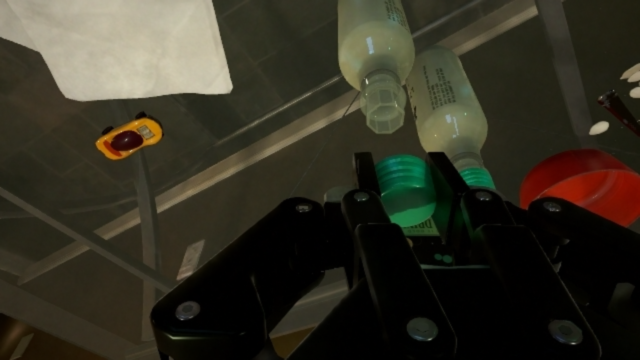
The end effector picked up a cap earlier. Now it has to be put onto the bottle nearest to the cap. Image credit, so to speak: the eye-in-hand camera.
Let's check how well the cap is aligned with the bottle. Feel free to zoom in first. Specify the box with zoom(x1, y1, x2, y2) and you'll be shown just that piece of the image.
zoom(220, 30, 440, 250)
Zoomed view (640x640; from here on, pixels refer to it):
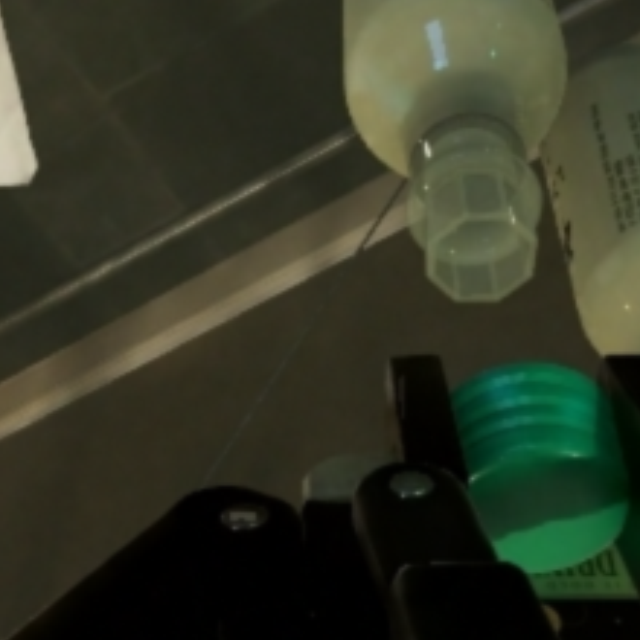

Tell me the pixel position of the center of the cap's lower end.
[520, 426]

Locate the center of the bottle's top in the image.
[481, 258]

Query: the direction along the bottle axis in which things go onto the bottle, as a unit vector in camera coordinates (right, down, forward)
[0.03, -0.69, 0.72]

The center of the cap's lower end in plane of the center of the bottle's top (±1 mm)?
no

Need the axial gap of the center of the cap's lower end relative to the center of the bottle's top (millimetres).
50.8 mm

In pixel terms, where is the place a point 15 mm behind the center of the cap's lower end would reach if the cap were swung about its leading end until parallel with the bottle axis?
[532, 503]

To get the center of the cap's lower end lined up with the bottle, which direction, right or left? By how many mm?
left, 2.0 mm

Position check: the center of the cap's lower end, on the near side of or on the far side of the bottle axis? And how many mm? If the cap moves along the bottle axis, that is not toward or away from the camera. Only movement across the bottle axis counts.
near side, 6.6 mm

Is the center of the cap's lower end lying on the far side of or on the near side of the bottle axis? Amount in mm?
near side, 6.6 mm
